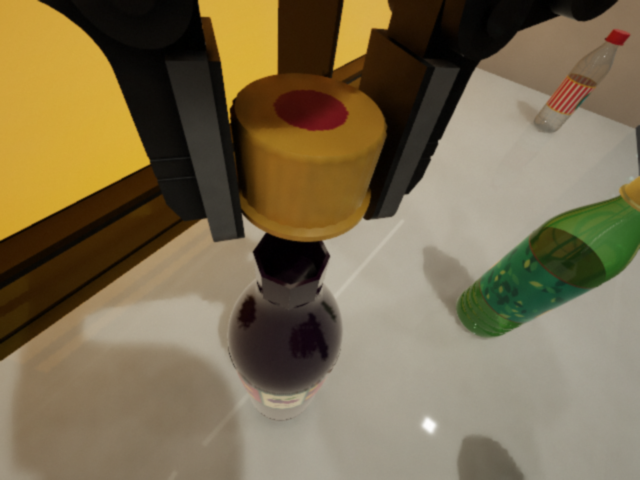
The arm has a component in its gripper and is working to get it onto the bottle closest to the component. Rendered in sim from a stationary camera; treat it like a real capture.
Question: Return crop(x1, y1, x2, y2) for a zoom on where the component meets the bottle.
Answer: crop(110, 20, 400, 310)
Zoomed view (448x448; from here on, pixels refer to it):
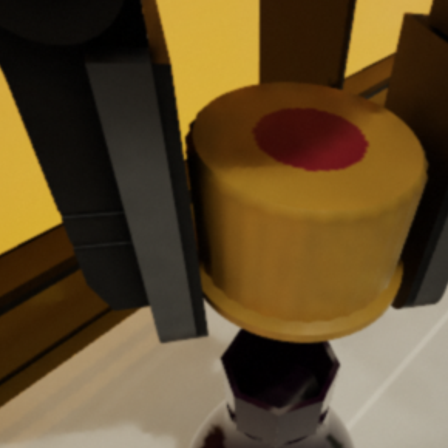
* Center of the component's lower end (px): (298, 257)
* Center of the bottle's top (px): (281, 361)
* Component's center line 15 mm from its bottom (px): (307, 173)
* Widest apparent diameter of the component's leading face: 211 px
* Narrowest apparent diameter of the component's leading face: 147 px
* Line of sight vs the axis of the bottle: 33.9°
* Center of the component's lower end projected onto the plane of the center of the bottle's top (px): (285, 369)
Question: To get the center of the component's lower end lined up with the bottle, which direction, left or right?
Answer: Left
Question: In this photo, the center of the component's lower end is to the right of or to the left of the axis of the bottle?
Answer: Right
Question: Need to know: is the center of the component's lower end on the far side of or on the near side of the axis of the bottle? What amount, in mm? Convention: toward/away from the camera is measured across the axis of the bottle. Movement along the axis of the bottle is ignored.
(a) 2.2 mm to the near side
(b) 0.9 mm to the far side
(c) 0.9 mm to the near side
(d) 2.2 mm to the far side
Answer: a
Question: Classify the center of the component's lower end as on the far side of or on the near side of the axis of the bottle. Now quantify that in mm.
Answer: Near side, 2.2 mm
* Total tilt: 0.5°
